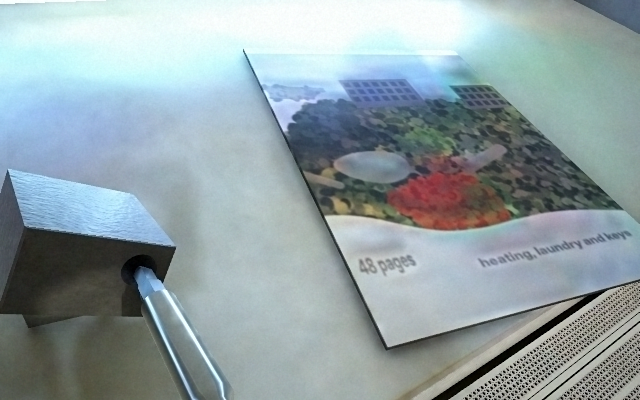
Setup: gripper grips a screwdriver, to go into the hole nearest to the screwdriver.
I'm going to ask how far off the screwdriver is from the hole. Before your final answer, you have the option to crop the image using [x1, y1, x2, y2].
[90, 240, 190, 340]
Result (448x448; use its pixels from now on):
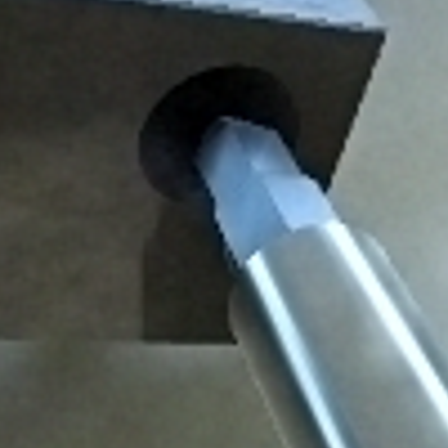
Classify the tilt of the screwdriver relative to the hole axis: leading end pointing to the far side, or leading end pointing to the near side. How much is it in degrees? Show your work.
If it were straight, the screwdriver would be seen about 34° from end-on
It's seen about 29° from end-on
Its rear end leans 34 - 29 = 5° to the near side, so its leading end points to the far side
So: Far side, 5°
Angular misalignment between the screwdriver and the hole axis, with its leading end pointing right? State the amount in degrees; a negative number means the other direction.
2
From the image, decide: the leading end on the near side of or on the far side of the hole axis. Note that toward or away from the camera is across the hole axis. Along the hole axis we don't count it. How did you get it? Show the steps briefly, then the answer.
Leading end at [222, 130], hole at [221, 136]
Gap along the axis ≈ 2.4 mm
Pushed straight in, it lands at [211, 113]
Its miss has a component of 24.6 px to the near side
Scale that way ≈ 12.73 px/mm
Offset = 24.6 / 12.73 = 1.9 mm
So: Near side
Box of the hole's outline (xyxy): [137, 64, 300, 206]
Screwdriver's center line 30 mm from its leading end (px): [352, 372]
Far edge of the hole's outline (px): [255, 190]
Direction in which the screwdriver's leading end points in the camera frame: [-0.54, -0.31, 0.78]
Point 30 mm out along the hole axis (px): [384, 393]
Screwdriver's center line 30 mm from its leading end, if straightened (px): [390, 392]
